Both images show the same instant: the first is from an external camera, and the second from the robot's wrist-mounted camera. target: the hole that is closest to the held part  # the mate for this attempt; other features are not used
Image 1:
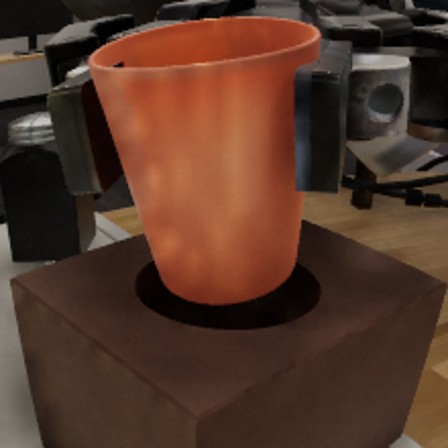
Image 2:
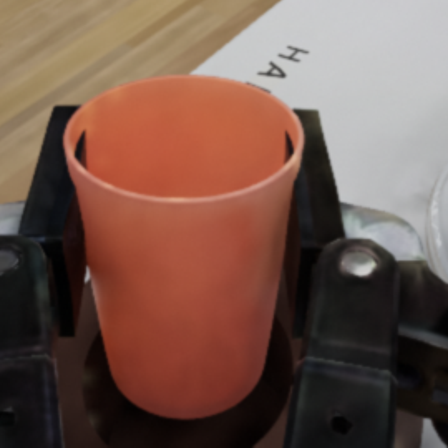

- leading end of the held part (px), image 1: (227, 266)
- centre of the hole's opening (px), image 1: (228, 281)
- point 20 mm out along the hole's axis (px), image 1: (233, 198)
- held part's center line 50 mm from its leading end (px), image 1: (204, 47)
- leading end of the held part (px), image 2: (187, 360)
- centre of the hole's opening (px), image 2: (187, 367)
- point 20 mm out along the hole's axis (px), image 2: (175, 305)
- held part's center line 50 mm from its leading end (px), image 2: (184, 140)
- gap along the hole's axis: 3.5 mm
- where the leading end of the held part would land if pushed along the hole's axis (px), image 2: (189, 370)
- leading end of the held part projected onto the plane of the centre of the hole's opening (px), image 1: (227, 280)
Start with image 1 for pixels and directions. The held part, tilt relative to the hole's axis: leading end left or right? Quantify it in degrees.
right, 7°
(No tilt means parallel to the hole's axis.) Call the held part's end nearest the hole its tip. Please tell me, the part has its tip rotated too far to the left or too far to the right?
Too far to the right.
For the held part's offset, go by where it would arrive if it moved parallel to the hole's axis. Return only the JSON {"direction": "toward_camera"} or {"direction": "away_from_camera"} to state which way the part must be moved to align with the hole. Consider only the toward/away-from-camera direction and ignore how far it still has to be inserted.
{"direction": "toward_camera"}
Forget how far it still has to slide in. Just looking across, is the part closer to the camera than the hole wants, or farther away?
farther away
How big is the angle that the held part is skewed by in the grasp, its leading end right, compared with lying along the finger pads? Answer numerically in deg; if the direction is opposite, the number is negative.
-1
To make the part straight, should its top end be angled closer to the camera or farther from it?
It should be angled farther from the camera.
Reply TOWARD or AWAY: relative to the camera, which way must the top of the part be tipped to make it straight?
AWAY
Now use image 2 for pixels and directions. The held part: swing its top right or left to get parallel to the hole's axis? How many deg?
left, 7°
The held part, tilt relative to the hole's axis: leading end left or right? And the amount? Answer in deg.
left, 7°
